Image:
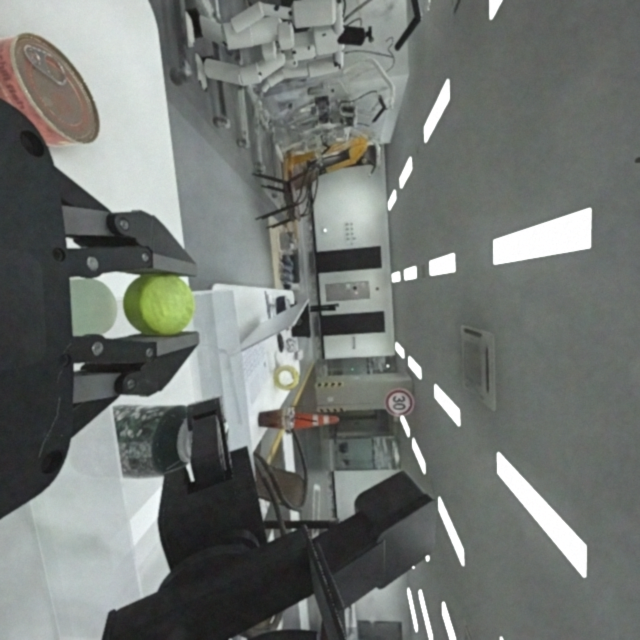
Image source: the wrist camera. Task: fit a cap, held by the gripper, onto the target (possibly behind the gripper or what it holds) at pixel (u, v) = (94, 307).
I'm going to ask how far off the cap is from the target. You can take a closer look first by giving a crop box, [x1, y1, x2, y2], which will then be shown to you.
[0, 230, 210, 440]
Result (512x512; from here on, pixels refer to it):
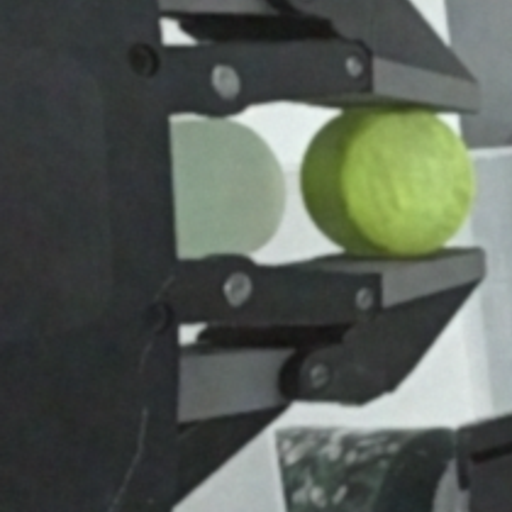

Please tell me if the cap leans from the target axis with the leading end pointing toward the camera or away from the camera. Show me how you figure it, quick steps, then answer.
If it were straight, the cap would be seen about 55° from end-on
It's seen about 33° from end-on
Its tail end leans 55 - 33 = 22° toward the camera, so its leading end points away from the camera
Answer: away

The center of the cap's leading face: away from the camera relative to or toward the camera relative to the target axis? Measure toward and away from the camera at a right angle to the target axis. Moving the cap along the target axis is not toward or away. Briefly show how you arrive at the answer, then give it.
Leading end at (378,182), target at (230,188)
Gap along the axis ≈ 18.2 mm
Pushed straight on, it lands at (295,188)
Its miss has a component of 64.3 px away from the camera
Scale that way ≈ 4.16 px/mm
Offset = 64.3 / 4.16 = 15.5 mm
Answer: away
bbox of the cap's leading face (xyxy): [298, 106, 444, 257]
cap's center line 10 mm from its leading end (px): (410,181)
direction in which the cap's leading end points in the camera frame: [-0.89, -0.01, 0.45]
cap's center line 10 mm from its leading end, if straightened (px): (424,178)
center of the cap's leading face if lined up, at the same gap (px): (322,180)
